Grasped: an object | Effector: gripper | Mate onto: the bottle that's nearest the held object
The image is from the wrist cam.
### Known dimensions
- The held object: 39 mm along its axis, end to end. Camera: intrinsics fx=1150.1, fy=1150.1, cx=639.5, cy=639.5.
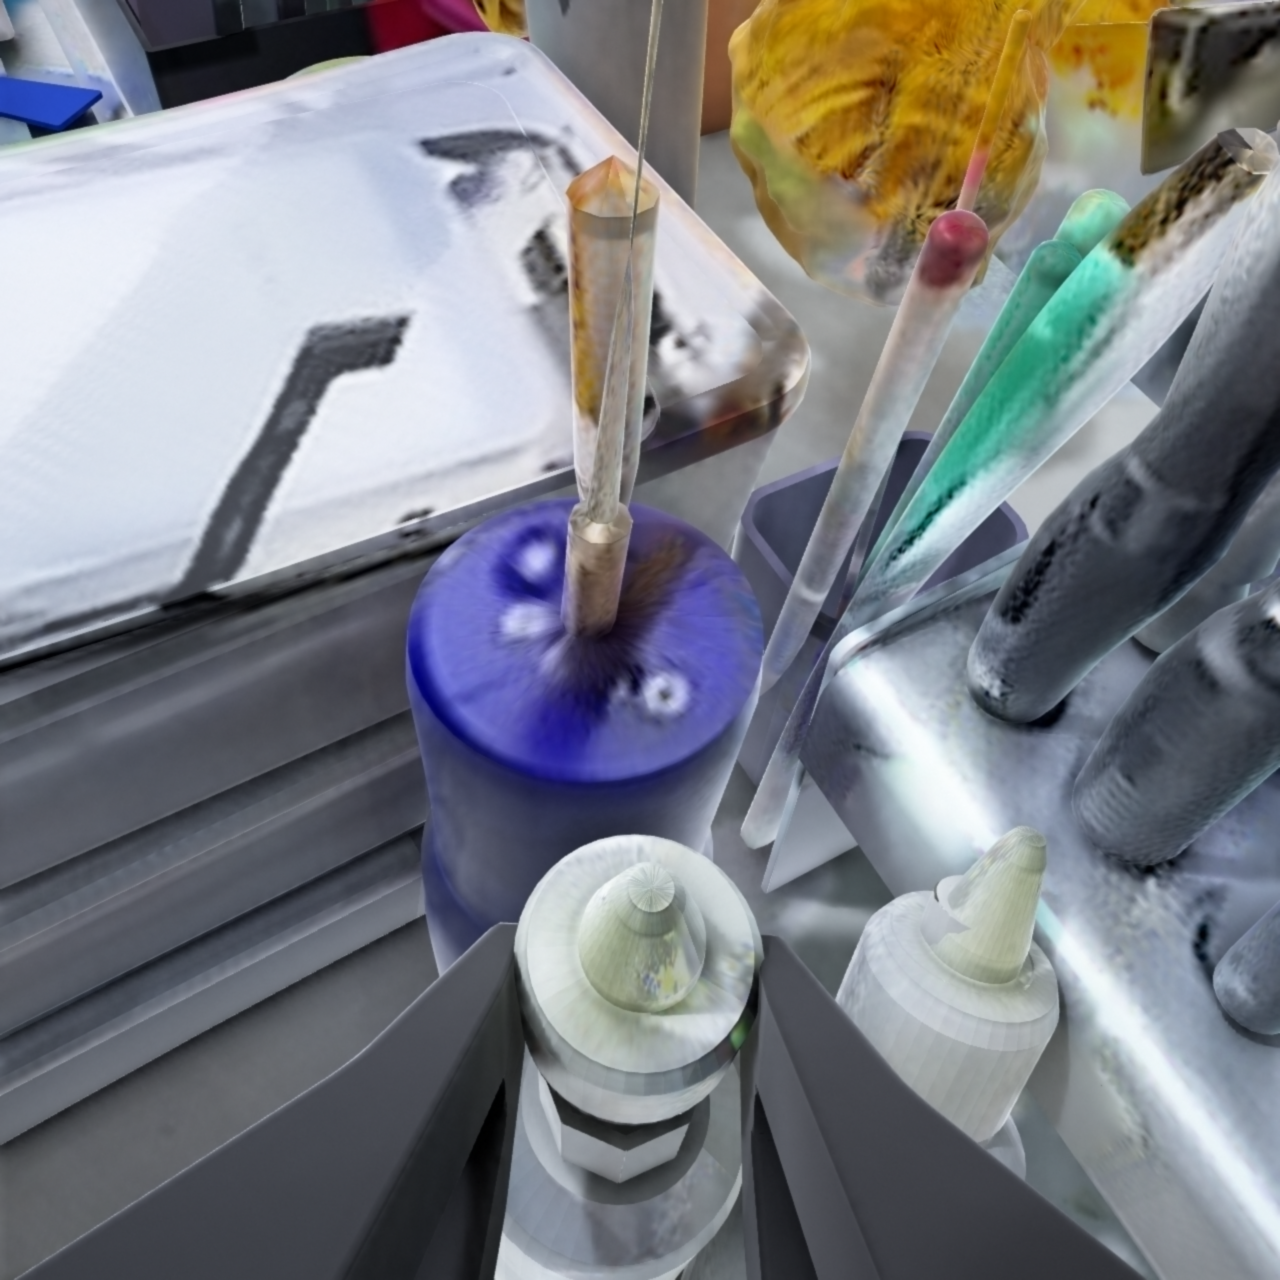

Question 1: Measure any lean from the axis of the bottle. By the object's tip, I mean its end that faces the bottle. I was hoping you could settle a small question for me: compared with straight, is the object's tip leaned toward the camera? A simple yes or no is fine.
No
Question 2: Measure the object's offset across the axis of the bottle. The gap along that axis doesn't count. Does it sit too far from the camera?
Yes.
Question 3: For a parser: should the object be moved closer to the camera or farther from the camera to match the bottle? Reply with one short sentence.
It should be moved closer to the camera.
